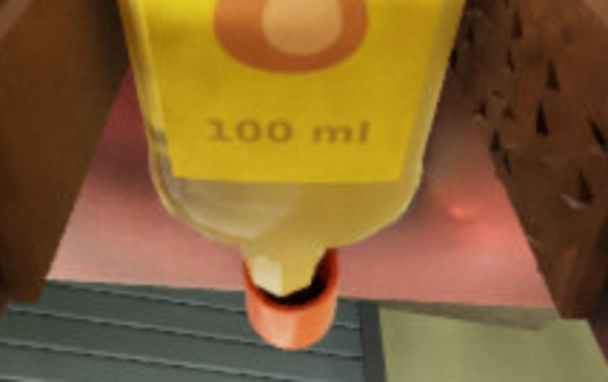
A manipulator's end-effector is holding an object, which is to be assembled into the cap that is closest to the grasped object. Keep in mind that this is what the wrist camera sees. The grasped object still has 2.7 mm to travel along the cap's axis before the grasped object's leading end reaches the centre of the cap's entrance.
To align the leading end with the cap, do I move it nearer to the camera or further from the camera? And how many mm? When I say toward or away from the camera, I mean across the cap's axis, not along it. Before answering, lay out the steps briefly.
Leading end at (281, 256), cap at (290, 263)
Gap along the axis ≈ 2.7 mm
Pushed straight in, it lands at (281, 262)
Its miss has a component of 0.3 px further from the camera
Scale that way ≈ 4.75 px/mm
Offset = 0.3 / 4.75 = 0.1 mm
Answer: 0.1 mm nearer
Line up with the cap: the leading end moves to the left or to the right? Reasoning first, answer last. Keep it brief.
Leading end at (281, 256), cap at (290, 263)
Gap along the axis ≈ 2.7 mm
Pushed straight in, it lands at (281, 262)
Its miss has a component of 9.6 px to the left
Scale that way ≈ 4.73 px/mm
Offset = 9.6 / 4.73 = 2.0 mm
Answer: Right
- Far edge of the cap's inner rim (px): (290, 223)
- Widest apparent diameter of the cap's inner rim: 83 px
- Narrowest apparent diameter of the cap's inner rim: 80 px
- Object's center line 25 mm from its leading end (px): (282, 192)
